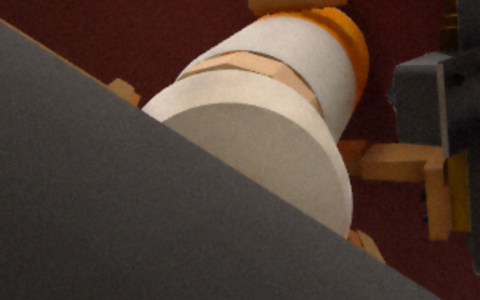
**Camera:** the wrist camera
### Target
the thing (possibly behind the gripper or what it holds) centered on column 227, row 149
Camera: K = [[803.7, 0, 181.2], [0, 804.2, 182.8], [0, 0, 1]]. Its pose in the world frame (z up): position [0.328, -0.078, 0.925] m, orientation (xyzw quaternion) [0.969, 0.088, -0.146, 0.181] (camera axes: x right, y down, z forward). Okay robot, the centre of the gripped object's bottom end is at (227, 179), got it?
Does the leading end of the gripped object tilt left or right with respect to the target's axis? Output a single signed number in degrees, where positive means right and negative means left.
-15
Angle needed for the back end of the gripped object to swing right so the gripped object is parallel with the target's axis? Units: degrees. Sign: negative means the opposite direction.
-15
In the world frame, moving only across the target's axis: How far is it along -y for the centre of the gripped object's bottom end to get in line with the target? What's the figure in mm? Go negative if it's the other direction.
+5.0
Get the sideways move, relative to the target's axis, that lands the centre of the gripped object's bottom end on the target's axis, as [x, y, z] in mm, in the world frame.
[-8.5, -5.0, 0.0]
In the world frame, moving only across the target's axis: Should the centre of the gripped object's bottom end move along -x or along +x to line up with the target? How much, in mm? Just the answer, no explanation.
-x, 8.5 mm
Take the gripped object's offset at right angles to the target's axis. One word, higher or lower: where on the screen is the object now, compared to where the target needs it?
higher
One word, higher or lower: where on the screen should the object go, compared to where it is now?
lower
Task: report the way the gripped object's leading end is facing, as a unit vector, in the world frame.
[-0.26, -0.05, -0.97]
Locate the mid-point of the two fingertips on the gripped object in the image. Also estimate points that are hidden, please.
(231, 184)
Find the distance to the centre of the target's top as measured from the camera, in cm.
22.1 cm
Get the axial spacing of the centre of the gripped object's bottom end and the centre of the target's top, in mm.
33.6 mm
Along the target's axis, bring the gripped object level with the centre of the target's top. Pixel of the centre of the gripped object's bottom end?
(260, 139)
